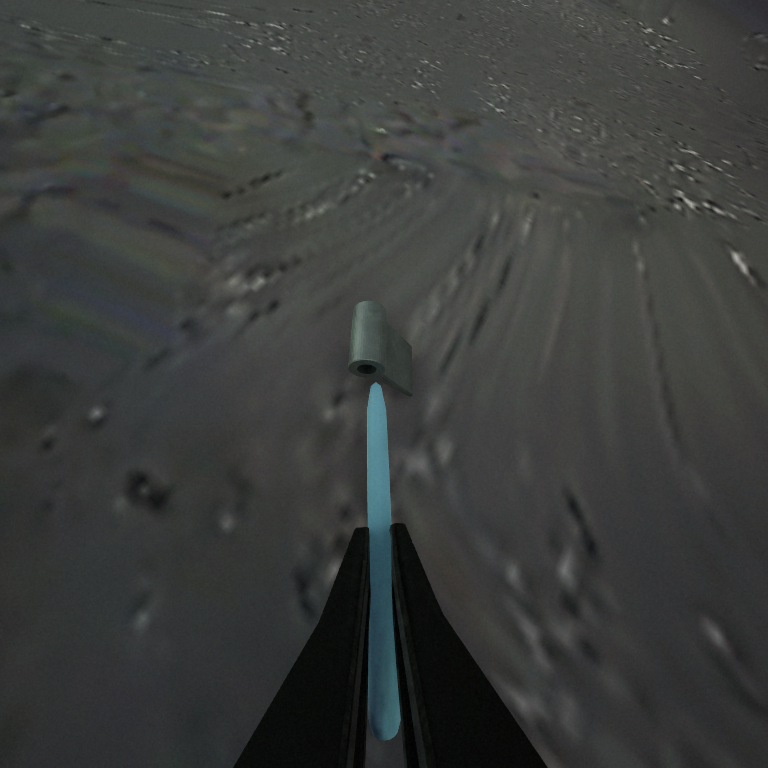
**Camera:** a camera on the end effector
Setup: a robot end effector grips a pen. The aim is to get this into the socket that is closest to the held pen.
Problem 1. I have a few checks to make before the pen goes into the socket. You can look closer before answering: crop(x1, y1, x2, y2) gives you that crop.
crop(320, 340, 430, 450)
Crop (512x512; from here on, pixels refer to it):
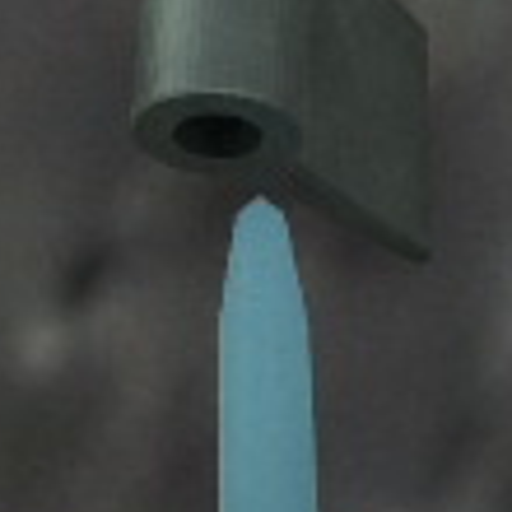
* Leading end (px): (259, 195)
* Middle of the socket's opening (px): (217, 137)
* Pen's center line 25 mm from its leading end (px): (266, 461)
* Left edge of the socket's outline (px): (171, 134)
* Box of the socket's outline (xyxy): [172, 114, 263, 158]
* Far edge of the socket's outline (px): (217, 158)
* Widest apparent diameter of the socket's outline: 91 px
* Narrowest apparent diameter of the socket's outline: 44 px
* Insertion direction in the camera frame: [0.02, -0.90, 0.43]
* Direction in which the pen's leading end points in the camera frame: [-0.04, -0.93, 0.37]
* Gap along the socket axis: 5.3 mm
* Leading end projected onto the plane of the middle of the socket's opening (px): (261, 145)
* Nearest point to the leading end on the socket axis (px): (215, 186)
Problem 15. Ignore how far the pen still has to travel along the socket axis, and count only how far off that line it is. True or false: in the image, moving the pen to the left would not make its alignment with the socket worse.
True
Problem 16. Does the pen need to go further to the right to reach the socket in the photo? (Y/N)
N
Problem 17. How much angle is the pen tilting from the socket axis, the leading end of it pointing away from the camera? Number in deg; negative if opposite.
-4
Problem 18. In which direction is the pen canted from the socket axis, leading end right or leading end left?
Left
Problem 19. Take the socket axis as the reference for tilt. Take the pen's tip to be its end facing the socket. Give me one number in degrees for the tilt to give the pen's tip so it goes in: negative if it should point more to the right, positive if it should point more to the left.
-4°
